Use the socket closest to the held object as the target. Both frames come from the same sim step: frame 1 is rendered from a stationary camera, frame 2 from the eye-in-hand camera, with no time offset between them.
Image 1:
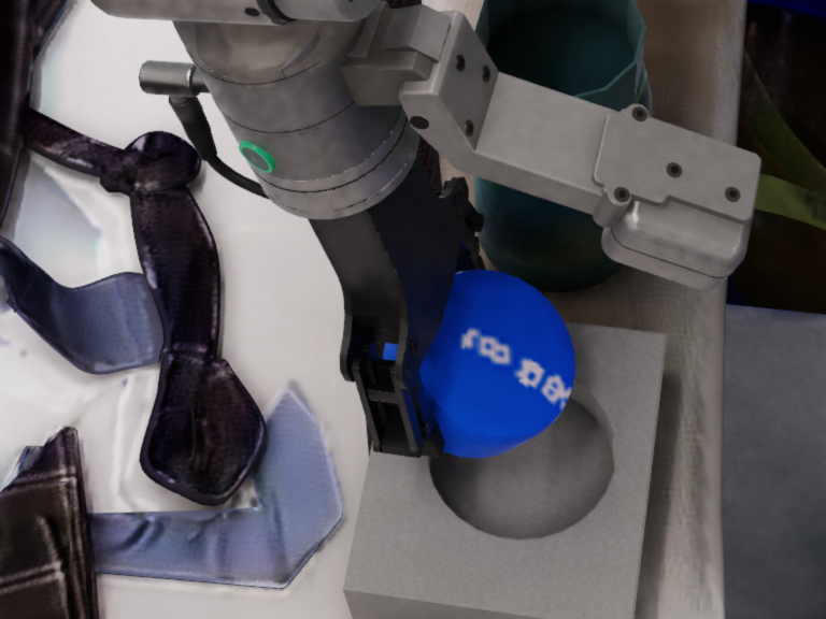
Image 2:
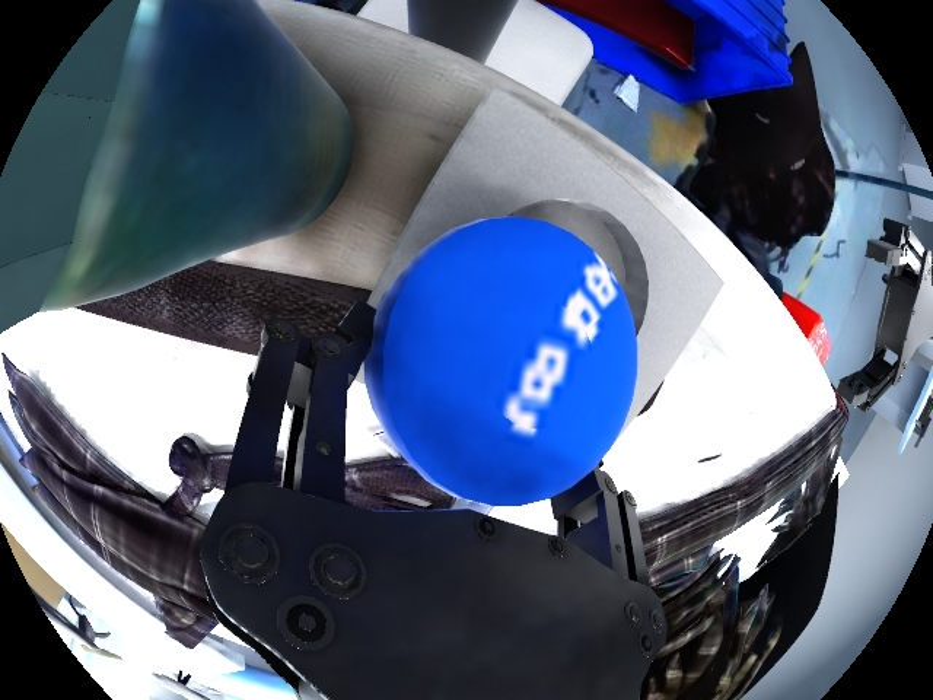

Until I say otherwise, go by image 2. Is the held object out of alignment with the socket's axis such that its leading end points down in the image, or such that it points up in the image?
Down

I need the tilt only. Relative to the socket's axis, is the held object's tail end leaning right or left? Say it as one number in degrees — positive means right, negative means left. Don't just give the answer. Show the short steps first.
Leading end at (486, 362)
30 mm back along its center line: (540, 367)
If it were straight, that would be at (509, 420)
The difference has a component of 30.8 px right
At about 4.24 px/mm, that's 30.8 / 4.24 = 7.3 mm
Its tail end leans asin(7.3 / 30) = 14° that way, so its leading end points left
Final answer: 14

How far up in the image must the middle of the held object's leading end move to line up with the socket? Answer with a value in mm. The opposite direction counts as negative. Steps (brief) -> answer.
Leading end at (486, 362), socket at (562, 305)
Gap along the axis ≈ 20.9 mm
Pushed straight in, it lands at (476, 336)
Its miss has a component of 28.5 px down in the image
Scale that way ≈ 2.61 px/mm
Offset = 28.5 / 2.61 = 10.9 mm
Final answer: 10.9

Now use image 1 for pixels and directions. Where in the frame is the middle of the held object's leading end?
(466, 372)

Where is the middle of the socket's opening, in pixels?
(521, 450)

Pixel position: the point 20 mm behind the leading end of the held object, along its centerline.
(486, 356)

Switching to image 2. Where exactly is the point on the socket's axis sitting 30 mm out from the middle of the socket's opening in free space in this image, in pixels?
(600, 335)

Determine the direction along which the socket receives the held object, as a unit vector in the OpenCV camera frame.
[-0.13, -0.41, 0.90]

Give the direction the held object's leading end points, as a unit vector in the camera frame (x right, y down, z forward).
[-0.35, -0.01, 0.94]

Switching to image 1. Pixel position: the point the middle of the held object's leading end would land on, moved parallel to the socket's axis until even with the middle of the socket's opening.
(468, 393)

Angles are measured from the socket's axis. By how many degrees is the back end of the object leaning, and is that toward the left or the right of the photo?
26°, toward the right.
